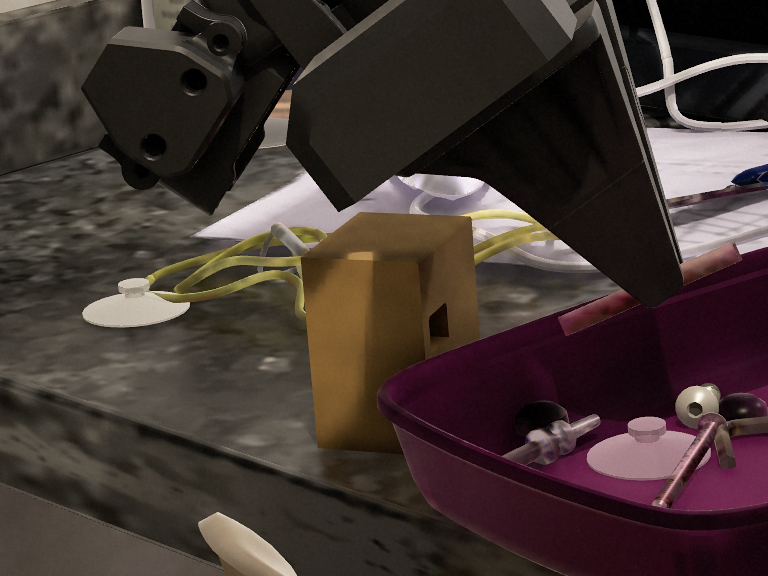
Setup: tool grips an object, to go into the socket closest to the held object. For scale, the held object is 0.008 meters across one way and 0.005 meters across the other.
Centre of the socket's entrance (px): [438, 327]
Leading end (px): [564, 326]
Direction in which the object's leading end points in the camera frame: [-0.89, 0.40, 0.22]
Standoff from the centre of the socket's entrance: 32.9 mm
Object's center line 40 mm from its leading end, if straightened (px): [722, 334]
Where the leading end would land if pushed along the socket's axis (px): [439, 319]
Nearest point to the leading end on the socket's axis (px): [564, 334]

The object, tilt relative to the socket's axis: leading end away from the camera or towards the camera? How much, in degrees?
Towards, 8°

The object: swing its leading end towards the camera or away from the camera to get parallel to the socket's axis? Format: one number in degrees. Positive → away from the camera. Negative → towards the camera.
8

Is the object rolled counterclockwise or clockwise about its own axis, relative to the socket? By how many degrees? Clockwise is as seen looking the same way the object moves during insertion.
Clockwise, 14°

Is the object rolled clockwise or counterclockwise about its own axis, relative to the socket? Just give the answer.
Clockwise

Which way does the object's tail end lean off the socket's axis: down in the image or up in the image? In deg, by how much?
Up, 26°

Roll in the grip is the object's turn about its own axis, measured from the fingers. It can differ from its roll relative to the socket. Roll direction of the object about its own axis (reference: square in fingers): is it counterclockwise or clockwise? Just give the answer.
Clockwise

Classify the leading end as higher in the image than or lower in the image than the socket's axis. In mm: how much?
Higher, 2.1 mm
